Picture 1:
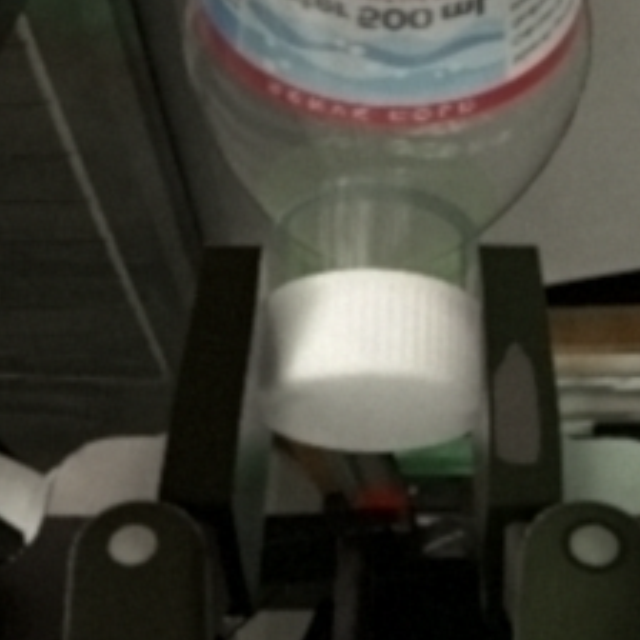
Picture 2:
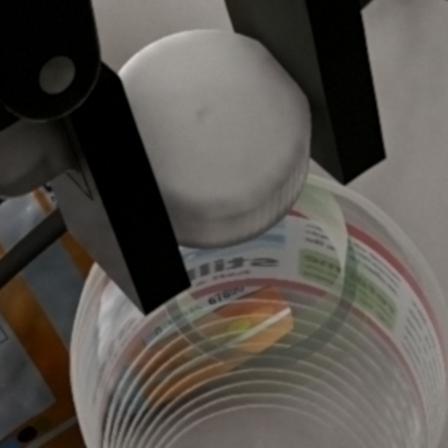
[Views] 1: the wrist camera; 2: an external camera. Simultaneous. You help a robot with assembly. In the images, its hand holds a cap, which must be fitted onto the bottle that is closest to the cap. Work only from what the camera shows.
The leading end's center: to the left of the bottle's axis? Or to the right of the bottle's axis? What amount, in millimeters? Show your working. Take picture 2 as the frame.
Leading end at (206, 155), bottle at (257, 270)
Gap along the axis ≈ 17.0 mm
Pushed straight on, it lands at (212, 209)
Its miss has a component of 41.1 px to the left
Scale that way ≈ 7.07 px/mm
Offset = 41.1 / 7.07 = 5.8 mm
=> Left, 5.8 mm
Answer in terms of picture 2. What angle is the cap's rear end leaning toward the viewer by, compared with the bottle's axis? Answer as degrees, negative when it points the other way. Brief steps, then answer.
Leading end at (206, 155)
10 mm back along its center line: (205, 119)
If it were straight, that would be at (203, 119)
The difference has a component of 0.1 px away from the viewer
At about 6.93 px/mm, that's 0.1 / 6.93 = 0.0 mm
Its rear end leans asin(0.0 / 10) = 0° that way
=> 0
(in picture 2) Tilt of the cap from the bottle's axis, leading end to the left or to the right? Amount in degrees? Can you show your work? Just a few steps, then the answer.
Leading end at (206, 155)
10 mm back along its center line: (205, 119)
If it were straight, that would be at (203, 119)
The difference has a component of 2.3 px to the right
At about 7.88 px/mm, that's 2.3 / 7.88 = 0.3 mm
Its rear end leans asin(0.3 / 10) = 2° that way, so its leading end points to the left
=> Left, 2 deg
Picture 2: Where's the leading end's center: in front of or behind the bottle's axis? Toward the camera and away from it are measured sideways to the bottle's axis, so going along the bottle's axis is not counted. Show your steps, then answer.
Picture 2: leading end at (206, 155), bottle at (257, 270)
Picture 1: leading end at (371, 326), bottle at (375, 250)
Let g be the gap along the axis, d the offset away from picture 2's camera, and s the offset to the right in picture 2
s ≈ -5.8 mm
In picture 2 it looks 15.4 mm out along the axis: 0.38 g + 0.92 d + 0.03 s = 15.4
In picture 1 it looks 8.8 mm out along the axis: 0.86 g - 0.44 d + 0.26 s = 8.8
Solving: g = 17.0 mm, d = 9.9 mm
=> Behind
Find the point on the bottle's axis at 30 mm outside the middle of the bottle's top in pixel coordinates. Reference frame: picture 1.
(365, 463)
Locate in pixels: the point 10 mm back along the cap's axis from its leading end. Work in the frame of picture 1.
(369, 406)
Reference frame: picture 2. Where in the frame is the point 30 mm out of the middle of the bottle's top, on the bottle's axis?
(254, 175)
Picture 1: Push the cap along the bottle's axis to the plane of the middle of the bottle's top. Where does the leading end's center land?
(377, 203)
